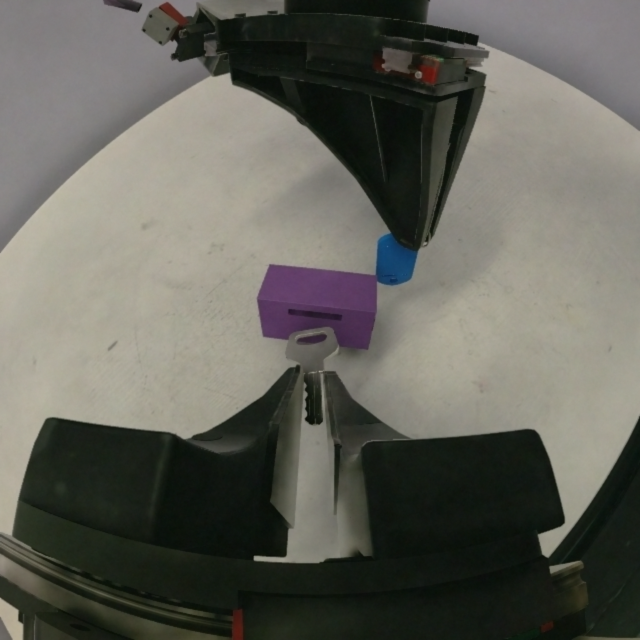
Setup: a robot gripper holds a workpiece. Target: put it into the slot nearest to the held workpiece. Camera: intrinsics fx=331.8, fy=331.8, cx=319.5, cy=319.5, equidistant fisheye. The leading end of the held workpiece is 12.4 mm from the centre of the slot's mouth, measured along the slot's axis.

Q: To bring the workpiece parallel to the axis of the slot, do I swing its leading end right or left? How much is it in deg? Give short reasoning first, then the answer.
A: Leading end at (311, 330)
50 mm back along its center line: (313, 424)
If it were straight, that would be at (293, 424)
The difference has a component of 20.0 px right
At about 2.49 px/mm, that's 20.0 / 2.49 = 8.0 mm
Its tail end leans asin(8.0 / 50) = 9° that way, so its leading end points left
Answer: Right, 9°
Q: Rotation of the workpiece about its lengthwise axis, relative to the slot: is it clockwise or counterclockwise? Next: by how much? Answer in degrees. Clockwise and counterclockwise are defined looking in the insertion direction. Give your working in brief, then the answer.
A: Across its leading end, its midline runs from (291, 333) to (332, 327)
Matched to the slot, that would run from (290, 330) to (332, 330)
So it's rolled about 13° counterclockwise
Answer: Counterclockwise, 13°
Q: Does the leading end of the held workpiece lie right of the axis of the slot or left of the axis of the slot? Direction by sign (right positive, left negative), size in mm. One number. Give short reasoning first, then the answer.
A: Leading end at (311, 330), slot at (314, 314)
Gap along the axis ≈ 12.4 mm
Pushed straight in, it lands at (314, 312)
Its miss has a component of 0.6 px left
Scale that way ≈ 1.94 px/mm
Offset = 0.6 / 1.94 = 0.3 mm
Answer: -0.3
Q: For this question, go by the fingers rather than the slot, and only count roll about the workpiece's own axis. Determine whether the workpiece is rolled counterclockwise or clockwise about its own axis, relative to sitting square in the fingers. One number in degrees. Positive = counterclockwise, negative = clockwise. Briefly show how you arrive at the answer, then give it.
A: Across its leading end, its midline runs from (291, 333) to (332, 327)
Square in the fingers, that would run from (290, 331) to (332, 329)
So it's rolled about 10° counterclockwise
Answer: 10
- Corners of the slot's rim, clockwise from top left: (288, 308), (342, 314), (341, 320), (288, 314)
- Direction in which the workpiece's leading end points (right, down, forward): [-0.03, -0.74, 0.68]
